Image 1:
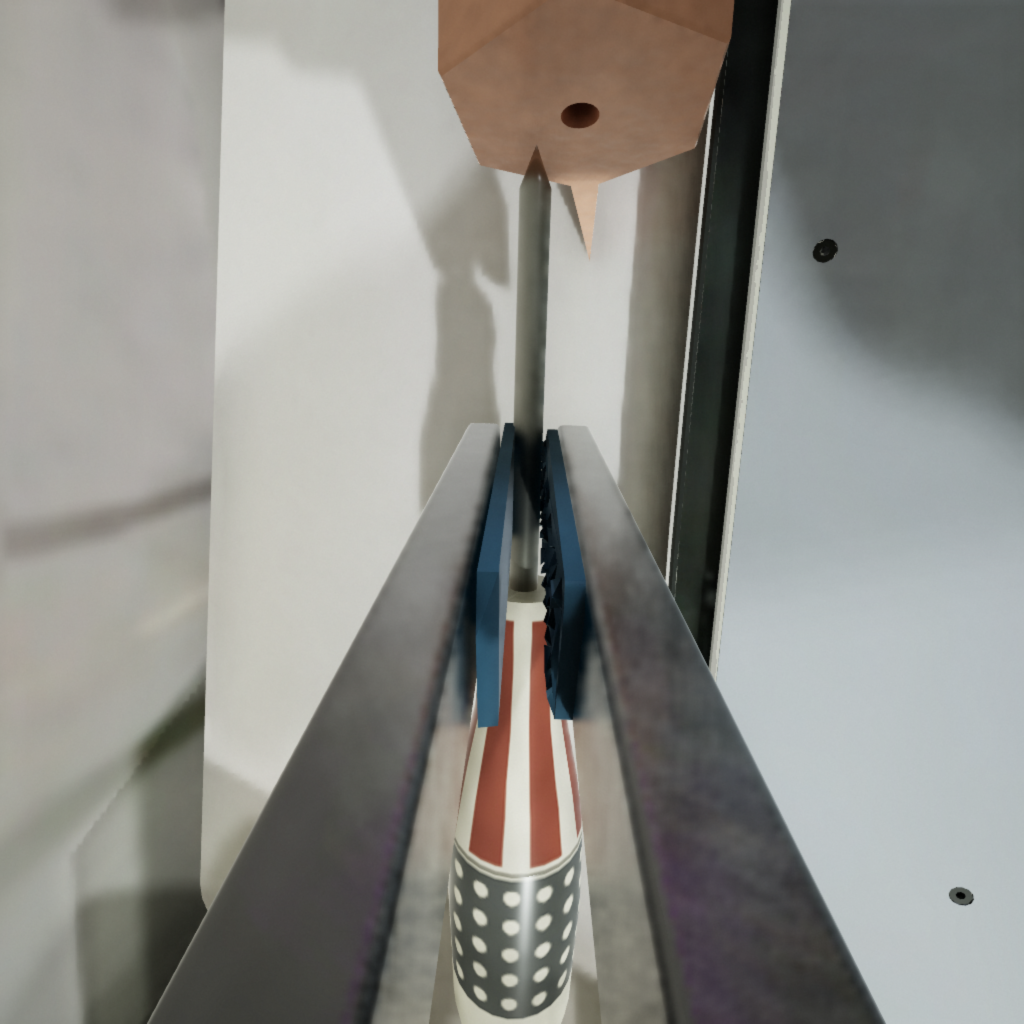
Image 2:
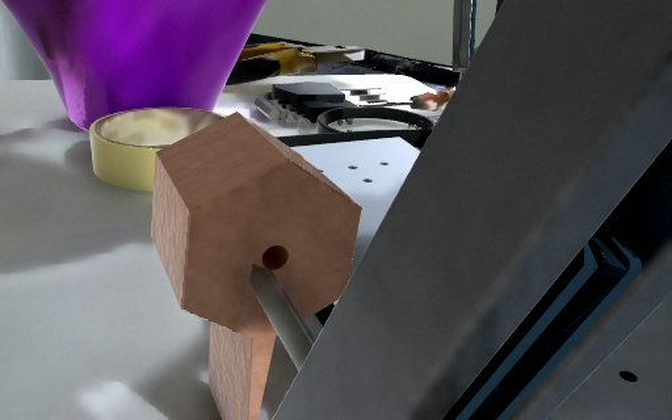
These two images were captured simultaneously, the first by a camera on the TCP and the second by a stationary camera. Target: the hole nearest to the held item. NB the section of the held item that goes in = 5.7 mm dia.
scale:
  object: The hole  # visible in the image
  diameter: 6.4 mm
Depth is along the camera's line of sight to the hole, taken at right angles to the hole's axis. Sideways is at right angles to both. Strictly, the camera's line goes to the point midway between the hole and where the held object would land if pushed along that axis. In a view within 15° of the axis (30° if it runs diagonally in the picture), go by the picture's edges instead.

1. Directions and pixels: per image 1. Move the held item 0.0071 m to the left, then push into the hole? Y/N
No. That move goes the wrong way. Shift the held item 0.0071 m to the right. Then push it straight in.
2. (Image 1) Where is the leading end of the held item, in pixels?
(536, 144)
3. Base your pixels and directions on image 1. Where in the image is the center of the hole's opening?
(580, 116)
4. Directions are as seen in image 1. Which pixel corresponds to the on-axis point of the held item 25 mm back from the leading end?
(531, 300)
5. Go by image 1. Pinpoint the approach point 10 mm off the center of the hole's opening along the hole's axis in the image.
(577, 181)
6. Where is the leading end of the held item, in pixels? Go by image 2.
(252, 263)
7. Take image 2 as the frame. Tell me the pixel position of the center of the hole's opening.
(275, 257)
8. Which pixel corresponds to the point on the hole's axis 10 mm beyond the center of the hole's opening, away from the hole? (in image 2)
(290, 278)
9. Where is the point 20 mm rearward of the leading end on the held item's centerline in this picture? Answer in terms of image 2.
(282, 314)
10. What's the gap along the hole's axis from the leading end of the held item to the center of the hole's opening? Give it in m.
0.0043 m
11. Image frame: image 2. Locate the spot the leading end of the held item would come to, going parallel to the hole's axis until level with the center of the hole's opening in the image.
(246, 255)
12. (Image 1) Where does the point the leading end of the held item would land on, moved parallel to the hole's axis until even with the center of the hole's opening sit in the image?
(537, 115)
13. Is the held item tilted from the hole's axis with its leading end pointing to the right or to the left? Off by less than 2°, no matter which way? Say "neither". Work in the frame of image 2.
neither
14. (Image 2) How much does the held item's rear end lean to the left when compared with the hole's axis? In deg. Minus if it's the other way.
1.5
